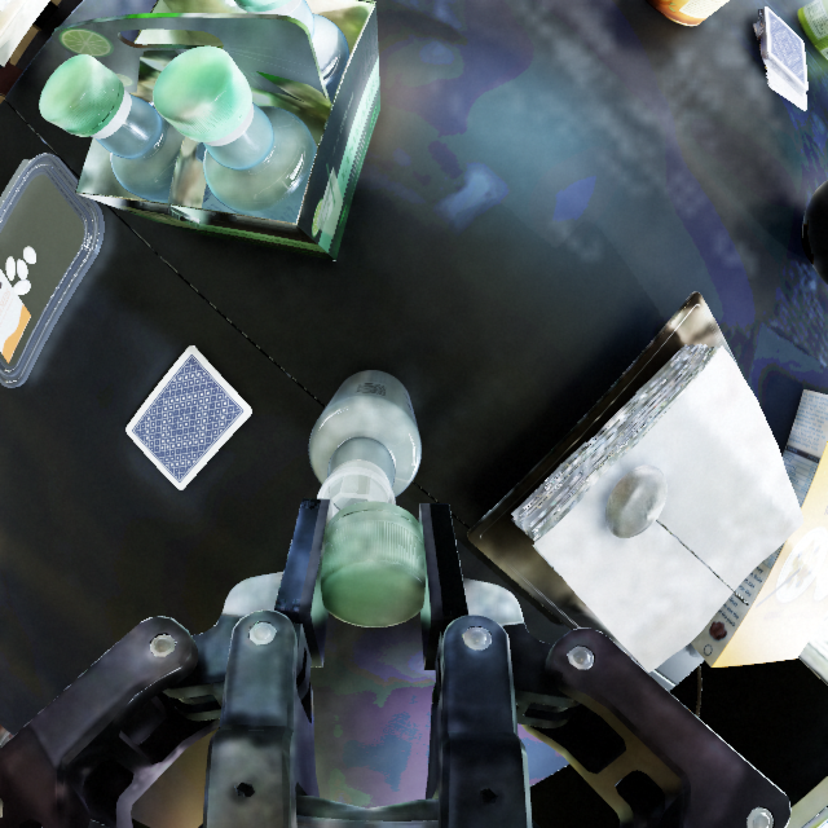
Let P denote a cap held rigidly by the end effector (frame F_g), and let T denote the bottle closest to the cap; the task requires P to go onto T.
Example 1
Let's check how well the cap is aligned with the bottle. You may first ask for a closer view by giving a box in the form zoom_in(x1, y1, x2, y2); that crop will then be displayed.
zoom_in(300, 440, 520, 660)
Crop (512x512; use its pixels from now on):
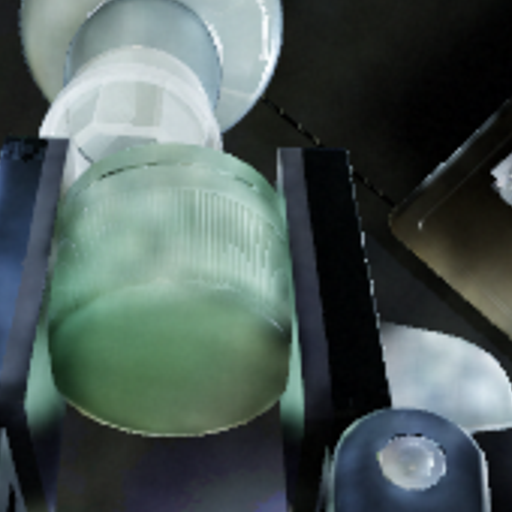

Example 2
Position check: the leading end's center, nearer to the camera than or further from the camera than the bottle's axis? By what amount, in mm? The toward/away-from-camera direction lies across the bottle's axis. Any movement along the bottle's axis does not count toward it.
2.0 mm nearer

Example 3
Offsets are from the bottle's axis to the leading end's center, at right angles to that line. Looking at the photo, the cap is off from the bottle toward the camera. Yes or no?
Yes

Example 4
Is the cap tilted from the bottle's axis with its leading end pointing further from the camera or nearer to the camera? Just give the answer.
Nearer

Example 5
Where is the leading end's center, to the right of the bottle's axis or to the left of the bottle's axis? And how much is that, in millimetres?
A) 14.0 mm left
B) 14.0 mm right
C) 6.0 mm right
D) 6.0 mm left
C

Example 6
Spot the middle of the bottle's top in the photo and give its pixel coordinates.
[123, 197]

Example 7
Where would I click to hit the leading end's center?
[172, 228]

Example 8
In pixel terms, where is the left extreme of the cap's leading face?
[59, 217]

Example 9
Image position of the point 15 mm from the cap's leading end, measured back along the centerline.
[170, 330]

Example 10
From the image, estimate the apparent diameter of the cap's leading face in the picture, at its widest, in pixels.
225

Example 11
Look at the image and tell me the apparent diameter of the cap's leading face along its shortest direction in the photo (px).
161

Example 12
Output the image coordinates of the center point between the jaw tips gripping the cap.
[175, 208]

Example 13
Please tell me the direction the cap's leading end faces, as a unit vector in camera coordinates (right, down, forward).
[-0.06, -0.45, 0.89]

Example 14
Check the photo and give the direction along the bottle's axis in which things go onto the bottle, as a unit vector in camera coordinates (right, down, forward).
[-0.06, -0.22, 0.97]

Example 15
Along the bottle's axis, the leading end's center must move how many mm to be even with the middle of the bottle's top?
9.7 mm

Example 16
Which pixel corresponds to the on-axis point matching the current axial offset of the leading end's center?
[116, 237]

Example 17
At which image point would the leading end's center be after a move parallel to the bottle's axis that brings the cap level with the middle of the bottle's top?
[174, 188]
